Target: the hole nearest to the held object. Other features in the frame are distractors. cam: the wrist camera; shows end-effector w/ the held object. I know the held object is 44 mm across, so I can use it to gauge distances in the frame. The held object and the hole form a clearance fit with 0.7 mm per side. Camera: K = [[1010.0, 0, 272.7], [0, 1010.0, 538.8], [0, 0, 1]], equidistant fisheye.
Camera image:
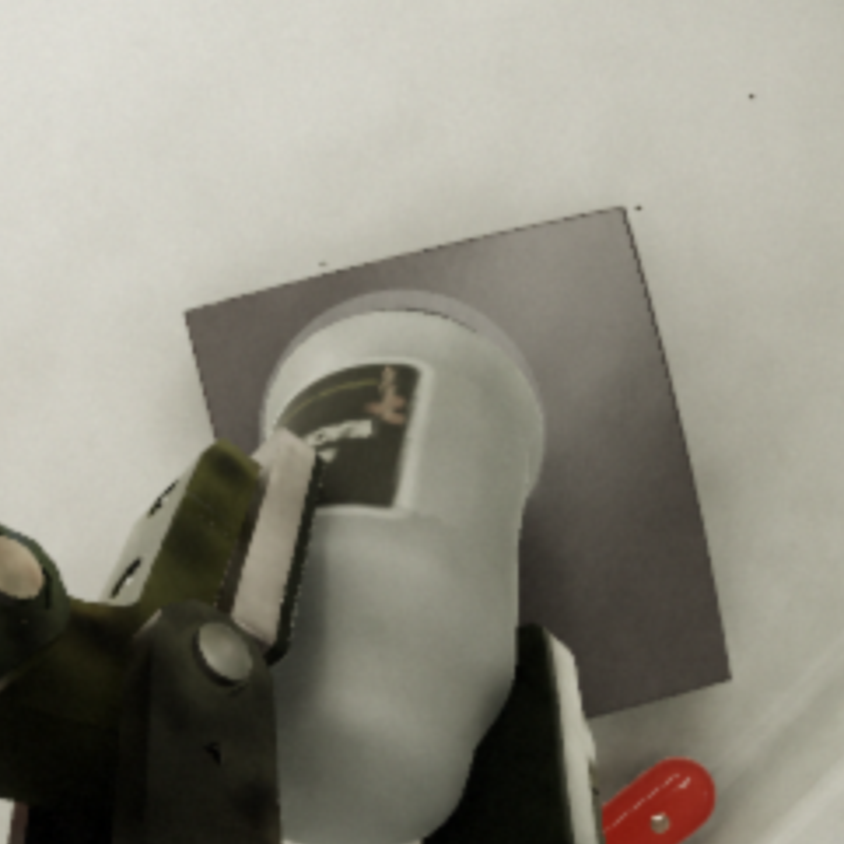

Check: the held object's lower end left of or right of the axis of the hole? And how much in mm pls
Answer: Left, 0.6 mm
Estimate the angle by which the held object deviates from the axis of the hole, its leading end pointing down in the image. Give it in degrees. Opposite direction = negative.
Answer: -34
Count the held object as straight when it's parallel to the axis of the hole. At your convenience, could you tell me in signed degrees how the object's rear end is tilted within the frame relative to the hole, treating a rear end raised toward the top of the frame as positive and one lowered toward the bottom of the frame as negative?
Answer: -34°
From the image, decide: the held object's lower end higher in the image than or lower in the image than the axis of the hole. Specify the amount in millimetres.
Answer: Lower, 0.4 mm
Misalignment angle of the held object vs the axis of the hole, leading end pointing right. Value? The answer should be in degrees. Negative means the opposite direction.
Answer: 8
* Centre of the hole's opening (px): [403, 432]
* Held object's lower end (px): [404, 432]
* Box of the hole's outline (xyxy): [277, 307, 528, 558]
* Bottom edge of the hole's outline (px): [402, 558]
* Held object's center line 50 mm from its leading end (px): [358, 658]
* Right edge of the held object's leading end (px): [542, 444]
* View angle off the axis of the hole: 3°
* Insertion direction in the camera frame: [0.09, -0.08, 0.99]
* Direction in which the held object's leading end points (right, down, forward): [0.21, -0.63, 0.75]
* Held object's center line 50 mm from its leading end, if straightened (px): [421, 420]
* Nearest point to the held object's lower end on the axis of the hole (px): [407, 429]
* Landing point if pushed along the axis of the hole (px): [399, 435]
